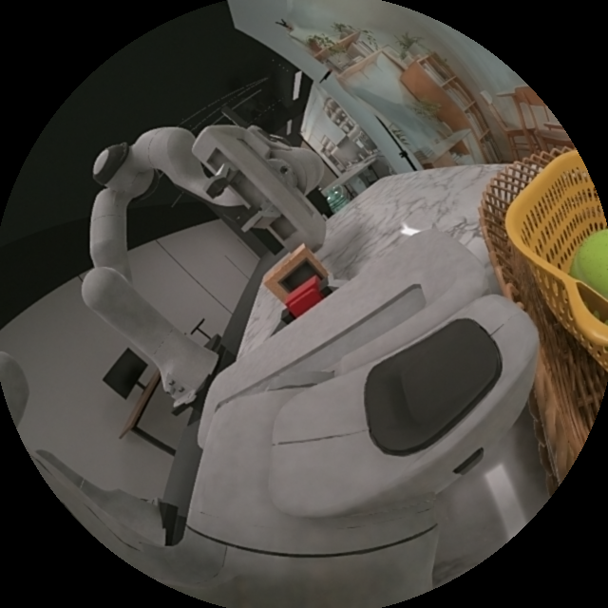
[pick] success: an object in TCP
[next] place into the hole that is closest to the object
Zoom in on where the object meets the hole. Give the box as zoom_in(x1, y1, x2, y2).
zoom_in(250, 230, 370, 350)
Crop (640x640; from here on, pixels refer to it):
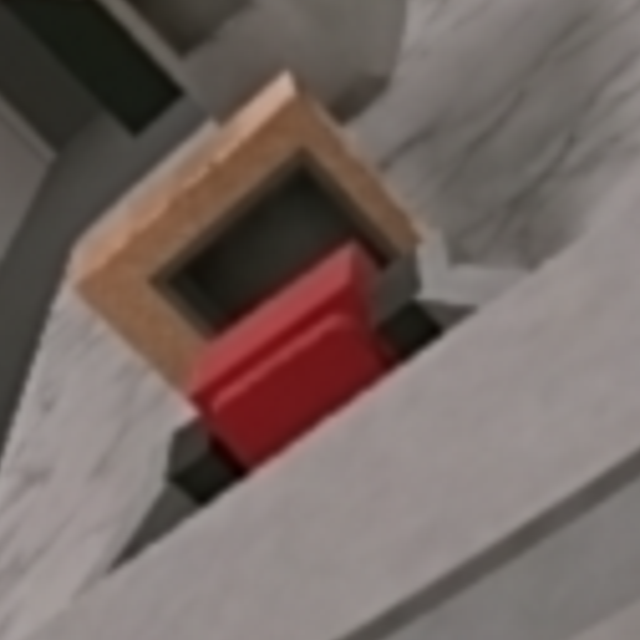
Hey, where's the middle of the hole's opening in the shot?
(292, 286)
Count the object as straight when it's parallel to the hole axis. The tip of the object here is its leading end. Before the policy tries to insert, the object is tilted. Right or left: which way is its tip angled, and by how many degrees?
Right, 9 degrees
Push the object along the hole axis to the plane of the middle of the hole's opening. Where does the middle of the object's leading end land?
(322, 301)
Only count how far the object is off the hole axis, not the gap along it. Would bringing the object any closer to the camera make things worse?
No
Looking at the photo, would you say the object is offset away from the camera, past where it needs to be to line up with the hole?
Yes
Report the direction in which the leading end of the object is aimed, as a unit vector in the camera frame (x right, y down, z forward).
[0.10, -0.44, 0.89]
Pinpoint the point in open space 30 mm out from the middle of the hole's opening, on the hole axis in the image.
(304, 352)
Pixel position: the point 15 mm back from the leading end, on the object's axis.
(331, 407)
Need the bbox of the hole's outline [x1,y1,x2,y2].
[163, 162, 419, 401]
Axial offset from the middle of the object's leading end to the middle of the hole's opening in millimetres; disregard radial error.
Unclear at this size: about 20 to 43 mm. A closer look would settle it.
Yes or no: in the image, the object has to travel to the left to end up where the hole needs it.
Yes
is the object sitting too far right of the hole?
yes
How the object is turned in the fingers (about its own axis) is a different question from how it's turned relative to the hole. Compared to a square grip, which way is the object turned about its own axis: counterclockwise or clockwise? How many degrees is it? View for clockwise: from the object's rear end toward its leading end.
Clockwise, 2°
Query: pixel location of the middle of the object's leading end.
(337, 366)
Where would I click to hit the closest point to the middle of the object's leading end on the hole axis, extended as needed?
(304, 350)
